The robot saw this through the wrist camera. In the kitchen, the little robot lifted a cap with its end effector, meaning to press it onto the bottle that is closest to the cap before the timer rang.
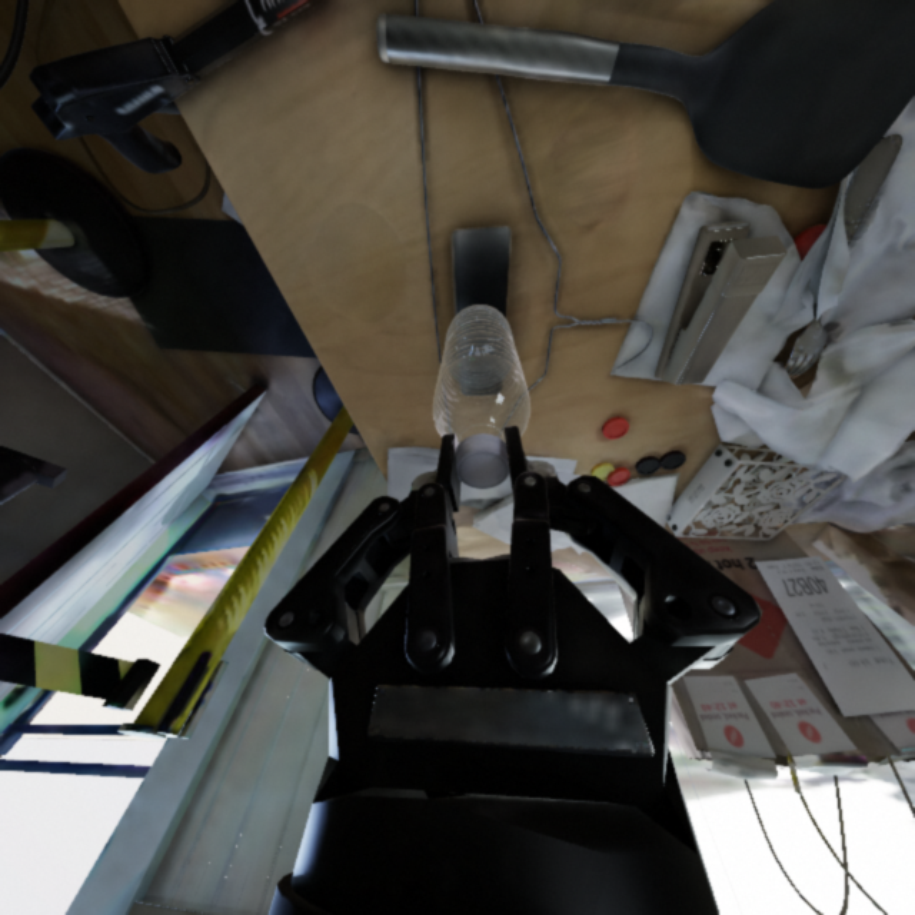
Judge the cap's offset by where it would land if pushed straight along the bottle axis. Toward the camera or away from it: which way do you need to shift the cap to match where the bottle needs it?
Away
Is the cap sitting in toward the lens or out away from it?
in
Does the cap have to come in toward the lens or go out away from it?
out
